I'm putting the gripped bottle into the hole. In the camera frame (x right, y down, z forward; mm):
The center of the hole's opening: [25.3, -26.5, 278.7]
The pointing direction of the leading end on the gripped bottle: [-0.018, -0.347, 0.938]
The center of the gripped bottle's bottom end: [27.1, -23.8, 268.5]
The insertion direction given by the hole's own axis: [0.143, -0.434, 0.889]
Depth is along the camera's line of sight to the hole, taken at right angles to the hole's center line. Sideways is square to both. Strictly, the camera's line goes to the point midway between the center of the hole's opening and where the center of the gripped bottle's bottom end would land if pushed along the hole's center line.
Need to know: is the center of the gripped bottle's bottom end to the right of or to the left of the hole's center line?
right
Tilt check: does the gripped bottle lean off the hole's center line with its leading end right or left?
left
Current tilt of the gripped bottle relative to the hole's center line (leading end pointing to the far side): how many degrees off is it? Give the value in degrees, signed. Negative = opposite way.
7
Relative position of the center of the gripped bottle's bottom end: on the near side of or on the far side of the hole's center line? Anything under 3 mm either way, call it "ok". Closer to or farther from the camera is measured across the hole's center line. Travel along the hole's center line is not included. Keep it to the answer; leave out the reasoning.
ok
